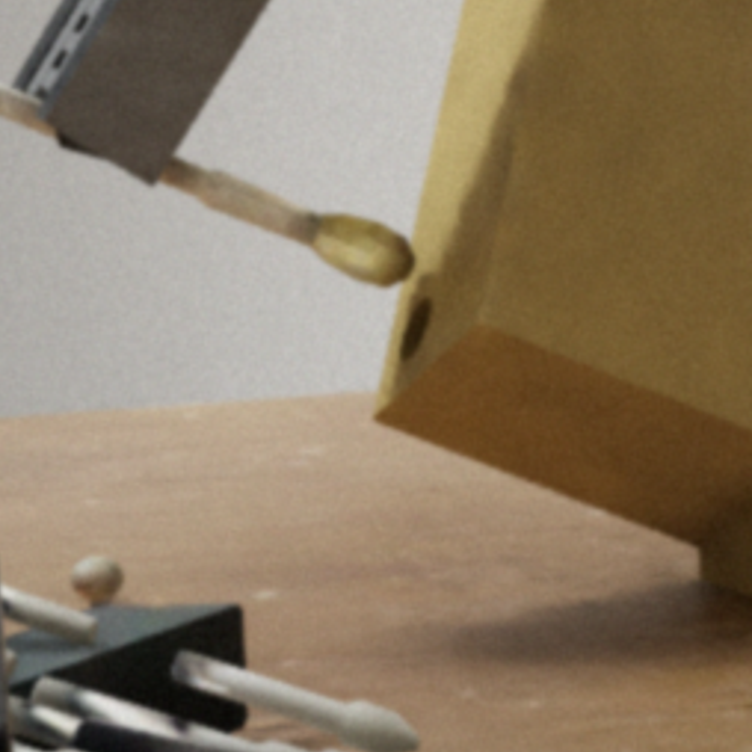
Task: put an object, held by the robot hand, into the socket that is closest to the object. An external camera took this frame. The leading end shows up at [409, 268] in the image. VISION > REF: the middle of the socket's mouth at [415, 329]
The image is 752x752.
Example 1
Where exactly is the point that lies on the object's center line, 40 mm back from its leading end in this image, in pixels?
[38, 115]

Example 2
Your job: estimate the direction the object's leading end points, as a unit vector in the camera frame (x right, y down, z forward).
[0.86, 0.36, 0.35]

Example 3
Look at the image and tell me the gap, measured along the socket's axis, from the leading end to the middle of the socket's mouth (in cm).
0.14 cm

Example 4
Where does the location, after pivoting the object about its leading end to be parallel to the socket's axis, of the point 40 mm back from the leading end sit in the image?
[28, 116]

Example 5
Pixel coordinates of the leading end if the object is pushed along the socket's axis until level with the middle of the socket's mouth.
[423, 274]

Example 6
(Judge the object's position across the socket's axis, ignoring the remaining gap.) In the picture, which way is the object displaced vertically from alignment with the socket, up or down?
Up

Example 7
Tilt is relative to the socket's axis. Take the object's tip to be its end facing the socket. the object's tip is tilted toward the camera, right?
no

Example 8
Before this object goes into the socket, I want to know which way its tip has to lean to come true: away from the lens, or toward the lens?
Toward the lens

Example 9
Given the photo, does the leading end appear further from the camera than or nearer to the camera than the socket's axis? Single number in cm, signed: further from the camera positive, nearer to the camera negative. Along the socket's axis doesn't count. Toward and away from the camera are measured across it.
0.45
